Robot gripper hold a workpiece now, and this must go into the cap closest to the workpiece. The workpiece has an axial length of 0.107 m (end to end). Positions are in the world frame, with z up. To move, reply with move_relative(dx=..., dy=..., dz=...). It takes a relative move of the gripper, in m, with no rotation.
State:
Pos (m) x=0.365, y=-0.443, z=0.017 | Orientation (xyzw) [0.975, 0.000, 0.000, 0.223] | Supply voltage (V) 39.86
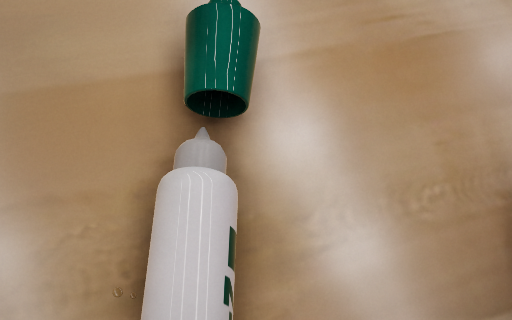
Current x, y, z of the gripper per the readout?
x=0.365, y=-0.443, z=0.017
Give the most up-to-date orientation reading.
[0.975, 0.000, 0.000, 0.223]
